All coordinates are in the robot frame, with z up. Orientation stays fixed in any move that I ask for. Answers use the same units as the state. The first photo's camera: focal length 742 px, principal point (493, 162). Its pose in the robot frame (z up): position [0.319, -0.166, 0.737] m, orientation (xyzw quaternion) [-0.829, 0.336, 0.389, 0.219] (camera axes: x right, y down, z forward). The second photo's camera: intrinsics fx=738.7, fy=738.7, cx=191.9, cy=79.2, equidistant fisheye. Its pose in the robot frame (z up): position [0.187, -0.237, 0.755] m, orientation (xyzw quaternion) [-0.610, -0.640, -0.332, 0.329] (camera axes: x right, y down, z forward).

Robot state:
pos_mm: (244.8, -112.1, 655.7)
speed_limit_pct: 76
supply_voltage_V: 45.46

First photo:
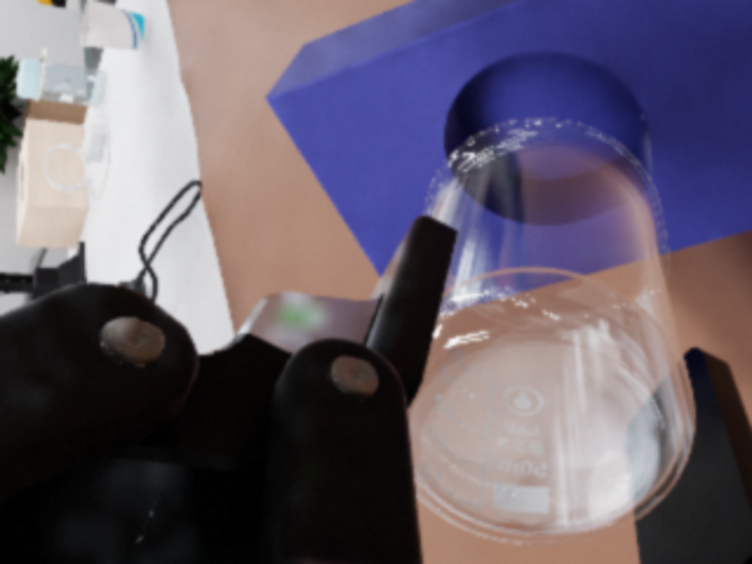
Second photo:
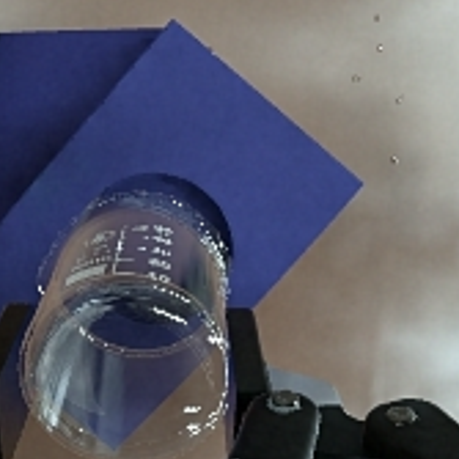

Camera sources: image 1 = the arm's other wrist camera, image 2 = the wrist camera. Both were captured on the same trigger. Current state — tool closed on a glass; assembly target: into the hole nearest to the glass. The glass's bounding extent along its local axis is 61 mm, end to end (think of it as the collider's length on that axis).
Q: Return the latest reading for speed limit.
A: 76%

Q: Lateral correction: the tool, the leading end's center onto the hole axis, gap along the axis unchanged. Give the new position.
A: (244.7, -112.2, 655.5)
